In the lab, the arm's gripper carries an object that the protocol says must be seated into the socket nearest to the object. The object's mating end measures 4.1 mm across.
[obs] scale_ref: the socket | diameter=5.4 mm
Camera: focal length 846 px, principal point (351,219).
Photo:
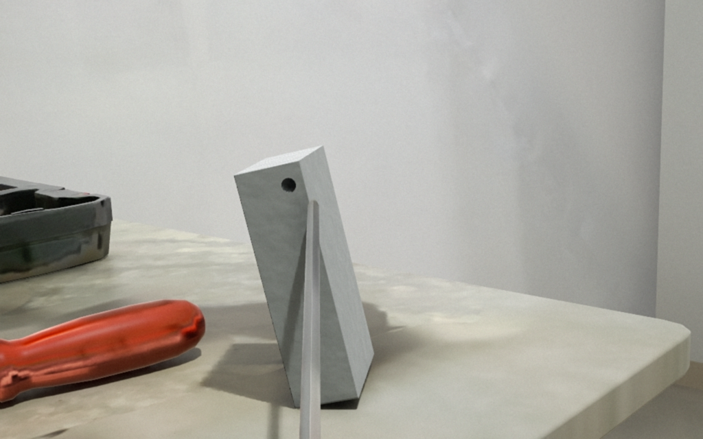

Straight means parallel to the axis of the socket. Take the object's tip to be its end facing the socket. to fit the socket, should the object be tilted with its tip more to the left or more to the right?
right
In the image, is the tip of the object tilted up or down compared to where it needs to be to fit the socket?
up
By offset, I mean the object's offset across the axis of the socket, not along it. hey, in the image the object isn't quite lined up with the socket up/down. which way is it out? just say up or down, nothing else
down
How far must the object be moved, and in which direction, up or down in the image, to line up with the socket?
5 mm up
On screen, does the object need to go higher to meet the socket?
Yes
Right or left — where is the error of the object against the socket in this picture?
Right
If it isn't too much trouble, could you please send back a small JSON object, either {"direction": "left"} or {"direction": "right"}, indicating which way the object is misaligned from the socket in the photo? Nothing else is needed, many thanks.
{"direction": "right"}
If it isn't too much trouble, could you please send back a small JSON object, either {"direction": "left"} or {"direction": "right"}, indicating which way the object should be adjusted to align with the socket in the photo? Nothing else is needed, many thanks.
{"direction": "left"}
